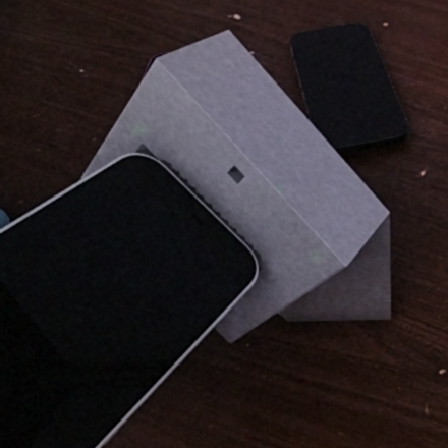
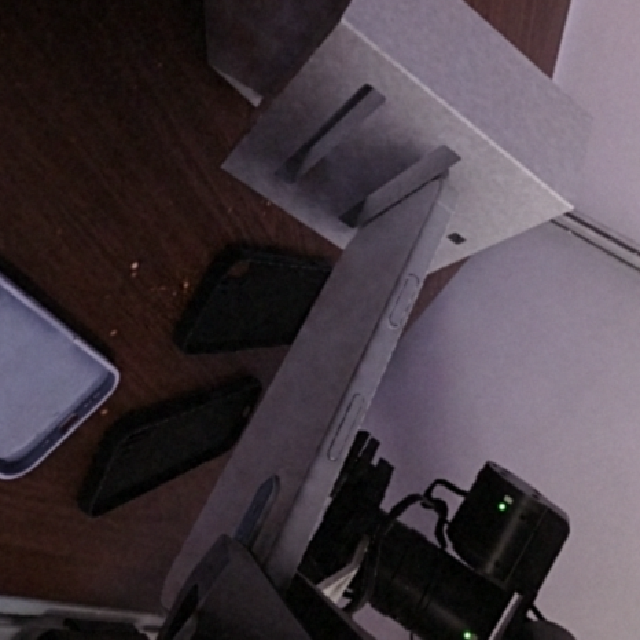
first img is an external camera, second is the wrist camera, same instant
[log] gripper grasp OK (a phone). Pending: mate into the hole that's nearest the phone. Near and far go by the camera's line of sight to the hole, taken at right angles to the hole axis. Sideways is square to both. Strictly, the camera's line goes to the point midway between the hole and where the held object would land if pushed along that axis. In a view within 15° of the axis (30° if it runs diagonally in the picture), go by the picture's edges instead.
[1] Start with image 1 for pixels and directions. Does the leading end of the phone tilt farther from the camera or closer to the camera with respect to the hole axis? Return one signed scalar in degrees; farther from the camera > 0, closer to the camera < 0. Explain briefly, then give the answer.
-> Leading end at (204, 210)
50 mm back along its center line: (113, 284)
If it were straight, that would be at (113, 279)
The difference has a component of 4.3 px farther from the camera
At about 1.48 px/mm, that's 4.3 / 1.48 = 2.9 mm
Its rear end leans asin(2.9 / 50) = 3° that way, so its leading end points closer to the camera
Final answer: -3
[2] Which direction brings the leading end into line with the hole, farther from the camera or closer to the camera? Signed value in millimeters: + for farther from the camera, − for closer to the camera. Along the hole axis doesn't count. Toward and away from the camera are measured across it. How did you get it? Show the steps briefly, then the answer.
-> Image 1: leading end at (204, 210), hole at (199, 212)
Image 2: leading end at (403, 210), hole at (392, 191)
Let g be the gap along the axis, d the offset away from image 1's camera, and s the offset downward in image 1
s ≈ 0.5 mm
In image 1 it looks -2.2 mm out along the axis: 0.78 g + 0.62 d = -2.2
In image 2 it looks 4.7 mm out along the axis: 0.8 g - 0.27 d + 0.53 s = 4.7
Solving: g = 3.1 mm, d = -7.4 mm
Final answer: 7.4
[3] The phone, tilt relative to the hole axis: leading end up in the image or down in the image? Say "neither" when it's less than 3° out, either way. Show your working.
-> Leading end at (204, 210)
50 mm back along its center line: (113, 284)
If it were straight, that would be at (113, 279)
The difference has a component of 4.2 px down in the image
At about 2.93 px/mm, that's 4.2 / 2.93 = 1.4 mm
Its rear end leans asin(1.4 / 50) = 2° that way, so its leading end points up in the image
Final answer: neither
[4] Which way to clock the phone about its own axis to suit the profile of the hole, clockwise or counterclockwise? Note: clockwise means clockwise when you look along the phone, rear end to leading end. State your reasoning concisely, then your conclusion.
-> Across its leading end, its midline runs from (153, 159) to (254, 259)
Matched to the hole, that would run from (153, 158) to (253, 259)
So it's rolled about 2° counterclockwise
Final answer: Clockwise
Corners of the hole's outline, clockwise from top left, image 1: (142, 142), (263, 270), (253, 277), (134, 153)
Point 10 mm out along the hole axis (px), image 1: (184, 224)
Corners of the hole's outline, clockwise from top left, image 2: (336, 218), (443, 143), (463, 158), (353, 229)
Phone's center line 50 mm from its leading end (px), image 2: (349, 318)
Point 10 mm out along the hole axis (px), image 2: (384, 212)
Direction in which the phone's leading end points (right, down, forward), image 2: [0.39, -0.76, 0.52]
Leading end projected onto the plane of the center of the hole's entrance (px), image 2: (405, 204)
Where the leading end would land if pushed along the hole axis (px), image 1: (209, 206)
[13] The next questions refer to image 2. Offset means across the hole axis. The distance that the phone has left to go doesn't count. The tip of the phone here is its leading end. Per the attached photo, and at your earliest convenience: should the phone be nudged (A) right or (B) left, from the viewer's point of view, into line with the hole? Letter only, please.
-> B
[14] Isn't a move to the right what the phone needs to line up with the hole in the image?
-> No
